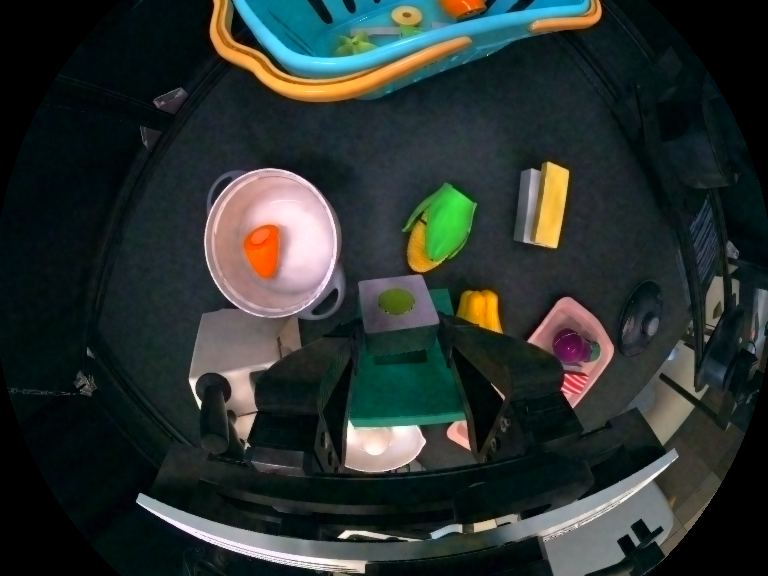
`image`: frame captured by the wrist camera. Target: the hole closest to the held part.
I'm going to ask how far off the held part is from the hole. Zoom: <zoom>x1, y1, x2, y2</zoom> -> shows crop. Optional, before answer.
<zoom>330, 310, 480, 460</zoom>
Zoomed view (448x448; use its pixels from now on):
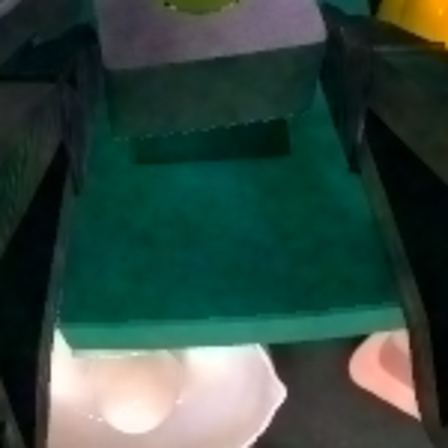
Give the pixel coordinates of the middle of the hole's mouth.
(209, 93)
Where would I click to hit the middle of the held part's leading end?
(196, 49)
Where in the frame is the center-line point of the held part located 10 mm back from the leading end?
(197, 15)
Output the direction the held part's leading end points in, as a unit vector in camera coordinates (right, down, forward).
[0.02, 0.73, 0.69]
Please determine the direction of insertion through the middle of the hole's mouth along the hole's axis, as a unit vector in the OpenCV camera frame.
[0.09, 0.73, 0.68]
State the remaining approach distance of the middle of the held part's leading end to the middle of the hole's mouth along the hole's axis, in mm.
35.0 mm
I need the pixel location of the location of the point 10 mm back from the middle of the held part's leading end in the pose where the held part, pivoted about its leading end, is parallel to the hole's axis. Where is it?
(193, 14)
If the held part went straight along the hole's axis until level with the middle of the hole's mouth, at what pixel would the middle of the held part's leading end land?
(204, 146)
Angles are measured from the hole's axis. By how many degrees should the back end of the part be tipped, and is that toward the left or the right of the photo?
4°, toward the left.
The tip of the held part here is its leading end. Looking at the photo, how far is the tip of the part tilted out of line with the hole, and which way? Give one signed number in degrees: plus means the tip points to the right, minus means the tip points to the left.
-4°
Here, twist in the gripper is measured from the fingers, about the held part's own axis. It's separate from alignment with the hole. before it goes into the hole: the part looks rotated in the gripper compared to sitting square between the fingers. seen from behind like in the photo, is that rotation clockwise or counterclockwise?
counterclockwise
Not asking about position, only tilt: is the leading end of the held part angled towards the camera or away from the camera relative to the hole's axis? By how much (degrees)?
away, 1°
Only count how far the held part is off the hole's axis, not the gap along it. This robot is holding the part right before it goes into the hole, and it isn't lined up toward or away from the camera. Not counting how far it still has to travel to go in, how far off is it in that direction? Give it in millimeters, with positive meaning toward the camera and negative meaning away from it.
+14.8 mm
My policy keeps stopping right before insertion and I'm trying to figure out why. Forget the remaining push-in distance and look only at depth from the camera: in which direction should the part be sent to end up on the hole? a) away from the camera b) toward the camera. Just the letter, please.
a
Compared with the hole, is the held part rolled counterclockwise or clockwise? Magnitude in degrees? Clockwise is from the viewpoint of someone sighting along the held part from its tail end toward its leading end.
counterclockwise, 8°
